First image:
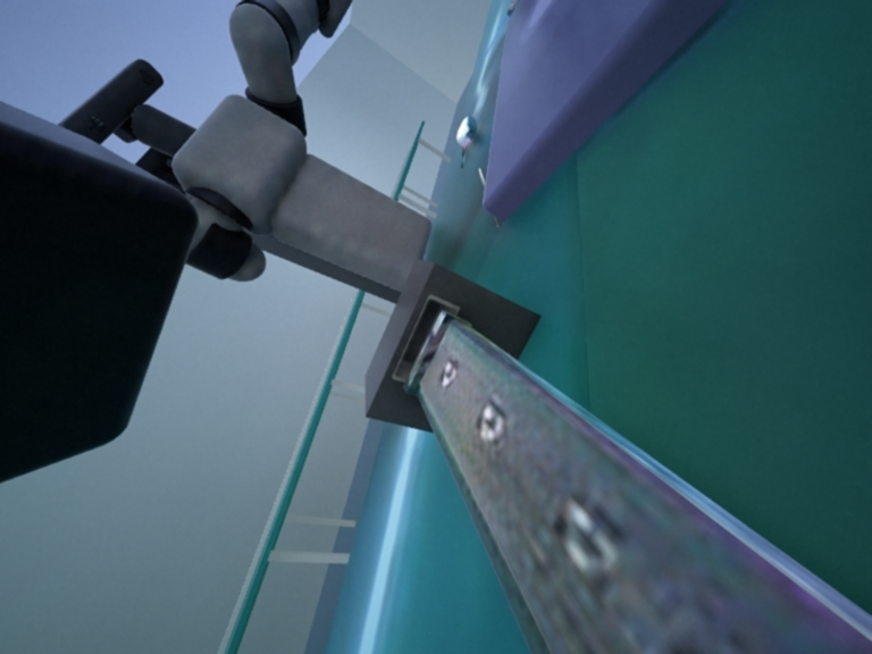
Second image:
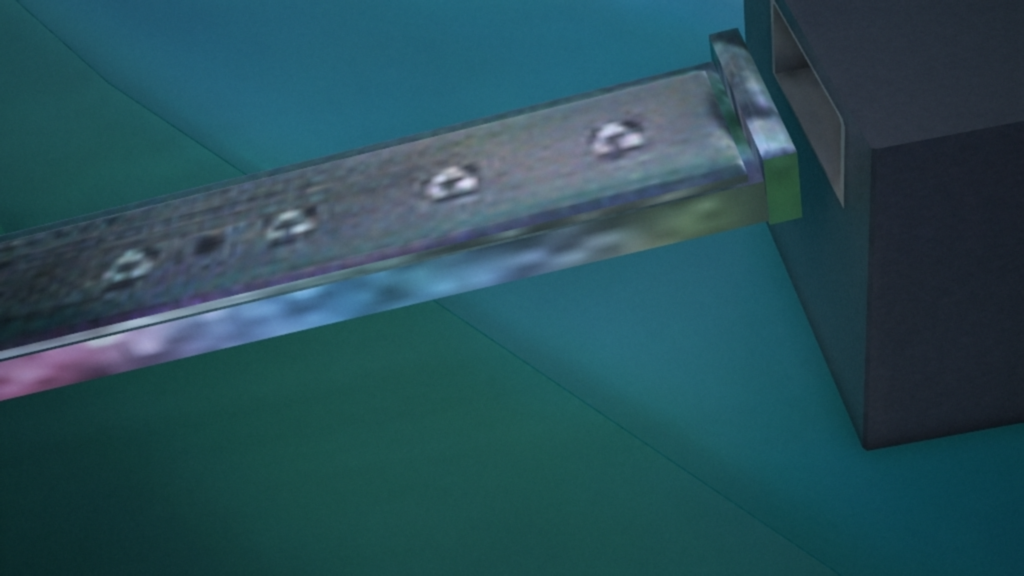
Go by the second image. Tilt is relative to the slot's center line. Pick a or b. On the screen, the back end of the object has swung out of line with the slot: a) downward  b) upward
a
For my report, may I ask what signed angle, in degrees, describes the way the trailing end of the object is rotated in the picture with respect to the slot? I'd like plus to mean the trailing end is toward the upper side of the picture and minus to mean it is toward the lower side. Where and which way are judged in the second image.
-3°
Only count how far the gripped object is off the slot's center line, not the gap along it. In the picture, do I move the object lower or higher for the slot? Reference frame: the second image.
Move it higher in the picture.
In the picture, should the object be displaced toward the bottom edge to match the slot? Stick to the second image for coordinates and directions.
No
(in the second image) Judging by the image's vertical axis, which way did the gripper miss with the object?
Down
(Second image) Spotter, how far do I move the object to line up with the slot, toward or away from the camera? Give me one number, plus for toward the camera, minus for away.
+4 mm
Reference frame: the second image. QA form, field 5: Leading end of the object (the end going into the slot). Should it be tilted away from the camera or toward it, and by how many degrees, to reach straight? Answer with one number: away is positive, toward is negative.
2°
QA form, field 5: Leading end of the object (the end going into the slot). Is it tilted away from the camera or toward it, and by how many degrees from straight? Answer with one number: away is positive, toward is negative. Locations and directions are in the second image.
-2°
